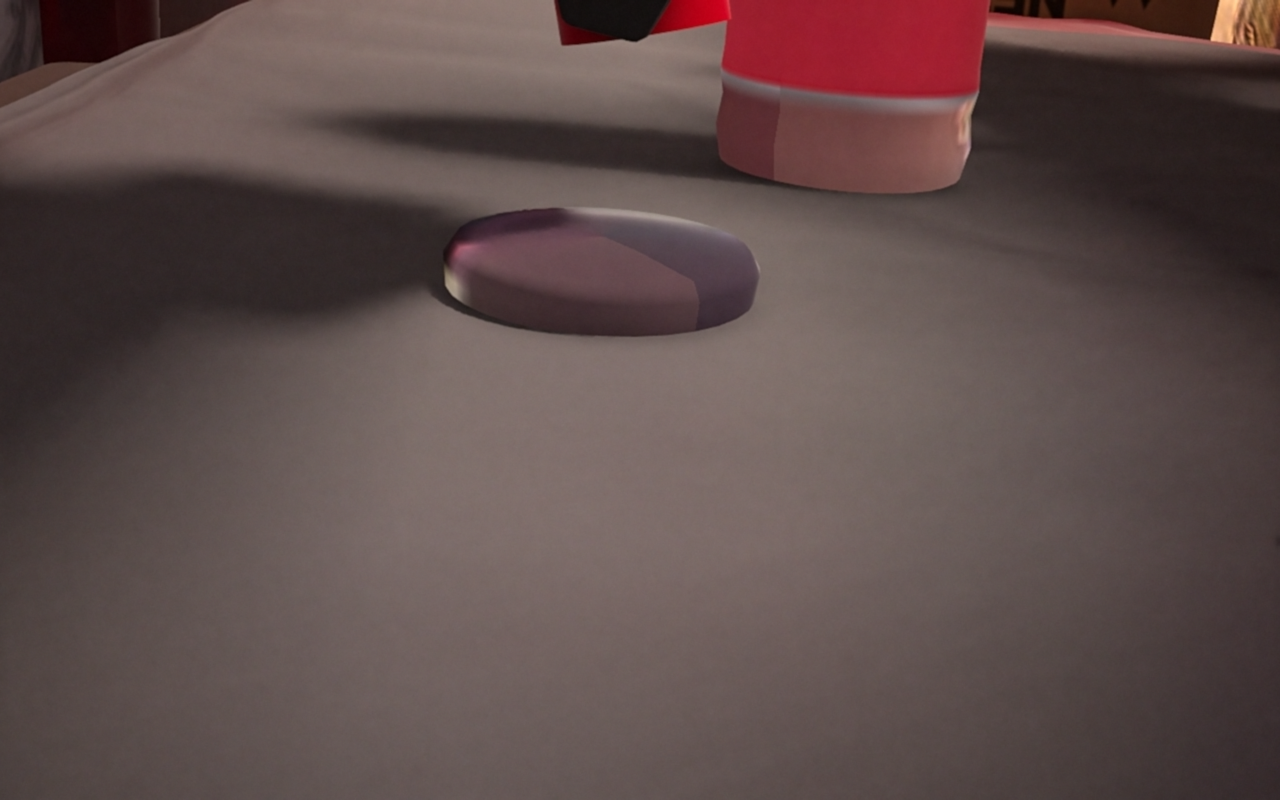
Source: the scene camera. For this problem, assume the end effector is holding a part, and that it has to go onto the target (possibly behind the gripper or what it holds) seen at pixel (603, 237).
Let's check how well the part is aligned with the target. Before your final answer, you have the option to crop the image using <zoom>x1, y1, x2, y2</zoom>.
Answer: <zoom>320, 0, 900, 580</zoom>
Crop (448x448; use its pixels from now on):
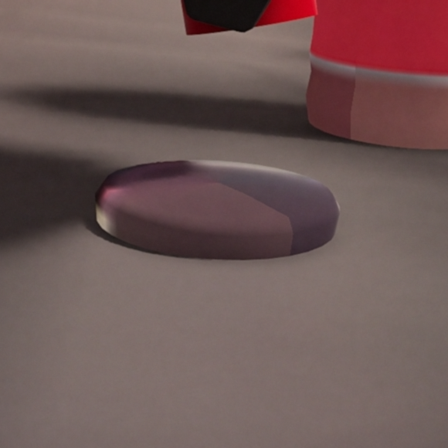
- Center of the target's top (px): (218, 183)
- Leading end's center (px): (251, 24)
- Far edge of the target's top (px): (221, 157)
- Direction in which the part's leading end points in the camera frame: [0.15, 0.95, 0.28]
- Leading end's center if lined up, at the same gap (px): (227, 31)
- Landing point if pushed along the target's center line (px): (242, 168)
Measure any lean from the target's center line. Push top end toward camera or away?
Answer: toward
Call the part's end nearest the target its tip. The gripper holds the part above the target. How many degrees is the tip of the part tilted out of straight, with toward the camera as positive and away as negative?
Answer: +4°
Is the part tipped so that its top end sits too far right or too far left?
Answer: left
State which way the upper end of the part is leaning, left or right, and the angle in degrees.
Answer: Left, 12 degrees
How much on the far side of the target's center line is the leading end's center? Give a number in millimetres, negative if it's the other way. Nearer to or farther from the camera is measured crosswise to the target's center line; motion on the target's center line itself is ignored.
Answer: 14.8
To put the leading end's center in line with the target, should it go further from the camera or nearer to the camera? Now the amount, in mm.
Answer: Nearer, 14.8 mm
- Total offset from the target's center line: 15.7 mm
